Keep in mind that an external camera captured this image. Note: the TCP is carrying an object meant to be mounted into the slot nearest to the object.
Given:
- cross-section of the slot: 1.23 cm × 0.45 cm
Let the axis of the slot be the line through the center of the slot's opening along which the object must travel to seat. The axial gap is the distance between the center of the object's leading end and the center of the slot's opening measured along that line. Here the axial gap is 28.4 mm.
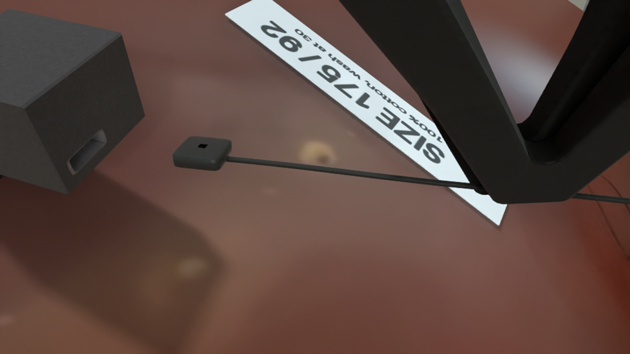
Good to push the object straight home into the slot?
Not yet. Swing the object's tail end 8 degrees toward the bottom of the picture and 3 degrees nearer to the camera, pivoting on its leading end. Turn it 15 degrees anticlockwise, as seen from its tail end. Shift the object 6.0 mm toward the bottom of the picture and 7.6 mm further from the camera. Then guide it straight in.

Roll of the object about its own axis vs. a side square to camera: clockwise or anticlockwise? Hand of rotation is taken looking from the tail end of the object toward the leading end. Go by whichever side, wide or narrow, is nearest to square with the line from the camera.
anticlockwise

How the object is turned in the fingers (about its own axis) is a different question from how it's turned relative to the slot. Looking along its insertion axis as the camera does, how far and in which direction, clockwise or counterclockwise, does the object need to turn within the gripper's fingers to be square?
It needs to turn 18° counterclockwise in the fingers.

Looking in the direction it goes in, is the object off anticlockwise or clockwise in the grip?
clockwise
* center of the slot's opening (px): [87, 151]
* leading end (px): [180, 150]
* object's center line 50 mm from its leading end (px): [401, 175]
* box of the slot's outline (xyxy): [68, 130, 105, 173]
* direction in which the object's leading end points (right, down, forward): [-0.99, -0.12, 0.13]
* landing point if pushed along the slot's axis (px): [73, 122]
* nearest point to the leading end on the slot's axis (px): [187, 178]
